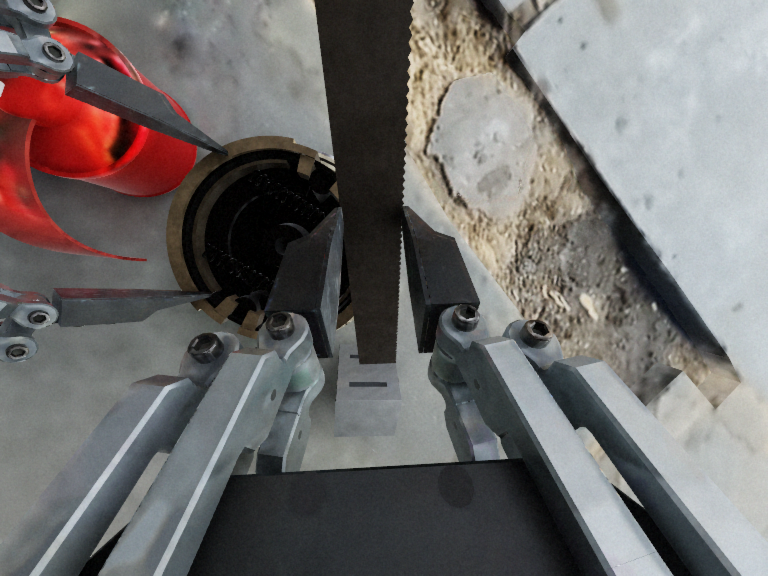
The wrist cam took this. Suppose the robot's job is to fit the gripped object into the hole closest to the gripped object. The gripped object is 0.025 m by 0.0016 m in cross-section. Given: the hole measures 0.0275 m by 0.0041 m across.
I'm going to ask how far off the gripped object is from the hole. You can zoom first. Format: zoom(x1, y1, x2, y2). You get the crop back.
zoom(270, 260, 470, 460)
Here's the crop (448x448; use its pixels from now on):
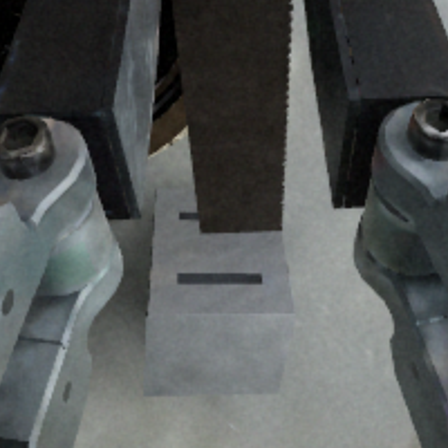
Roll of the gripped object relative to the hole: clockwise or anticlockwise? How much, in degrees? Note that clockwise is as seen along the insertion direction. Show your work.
Across its leading end, its midline runs from (200, 231) to (282, 228)
Matched to the hole, that would run from (200, 233) to (282, 227)
So it's rolled about 2° clockwise
Final answer: Clockwise, 2°
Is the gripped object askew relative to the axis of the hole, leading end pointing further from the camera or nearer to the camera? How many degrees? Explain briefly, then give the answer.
Leading end at (241, 230)
50 mm back along its center line: (237, 122)
If it were straight, that would be at (261, 95)
The difference has a component of 25.3 px nearer to the camera
At about 2.24 px/mm, that's 25.3 / 2.24 = 11.3 mm
Its back end leans asin(11.3 / 50) = 13° that way, so its leading end points further from the camera
Final answer: Further, 13°
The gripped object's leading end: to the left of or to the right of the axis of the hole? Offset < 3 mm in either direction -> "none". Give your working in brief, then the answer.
Leading end at (241, 230), hole at (220, 278)
Gap along the axis ≈ 23.9 mm
Pushed straight in, it lands at (233, 282)
Its miss has a component of 14.0 px to the right
Scale that way ≈ 3.07 px/mm
Offset = 14.0 / 3.07 = 4.6 mm
Final answer: Right
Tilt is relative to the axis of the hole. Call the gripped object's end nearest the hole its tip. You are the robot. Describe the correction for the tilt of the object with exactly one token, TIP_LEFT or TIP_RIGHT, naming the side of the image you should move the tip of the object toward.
TIP_LEFT
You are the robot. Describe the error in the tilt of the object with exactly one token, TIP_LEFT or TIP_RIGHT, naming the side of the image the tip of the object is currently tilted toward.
TIP_RIGHT
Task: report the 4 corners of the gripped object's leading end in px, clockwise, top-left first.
(200, 229), (282, 226), (282, 231), (200, 234)
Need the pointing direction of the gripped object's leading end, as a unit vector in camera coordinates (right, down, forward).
[0.00, 0.73, 0.69]
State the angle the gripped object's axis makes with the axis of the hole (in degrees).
14°
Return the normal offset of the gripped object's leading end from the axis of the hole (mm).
4.6 mm
